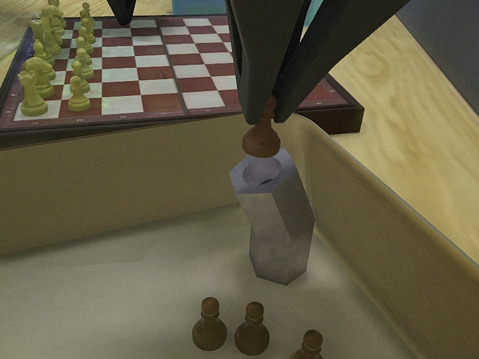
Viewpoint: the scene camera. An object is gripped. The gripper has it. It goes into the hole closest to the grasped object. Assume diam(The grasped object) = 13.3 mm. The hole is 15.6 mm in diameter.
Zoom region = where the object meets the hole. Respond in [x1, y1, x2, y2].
[210, 50, 390, 230]
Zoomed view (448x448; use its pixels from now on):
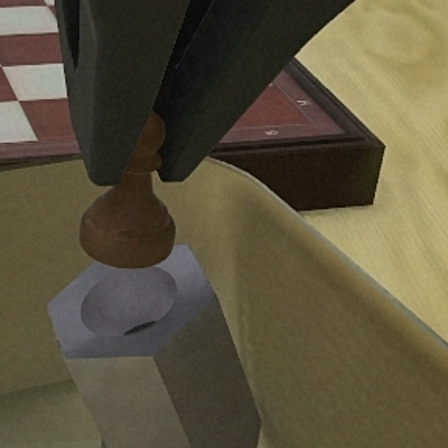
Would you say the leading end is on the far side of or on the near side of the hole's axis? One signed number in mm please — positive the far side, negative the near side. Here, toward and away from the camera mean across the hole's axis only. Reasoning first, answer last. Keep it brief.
Leading end at (126, 243), hole at (127, 300)
Gap along the axis ≈ 16.4 mm
Pushed straight in, it lands at (159, 326)
Its miss has a component of 36.3 px to the near side
Scale that way ≈ 4.27 px/mm
Offset = 36.3 / 4.27 = 8.5 mm
Answer: -8.5
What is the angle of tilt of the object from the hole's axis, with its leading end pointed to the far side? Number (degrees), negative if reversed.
0
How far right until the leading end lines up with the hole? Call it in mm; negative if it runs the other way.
-2.9
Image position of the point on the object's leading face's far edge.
(115, 218)
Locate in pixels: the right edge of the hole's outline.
(175, 280)
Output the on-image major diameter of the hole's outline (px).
102
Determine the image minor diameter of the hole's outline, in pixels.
64
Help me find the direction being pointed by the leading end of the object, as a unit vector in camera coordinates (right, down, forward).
[-0.06, 0.80, 0.60]
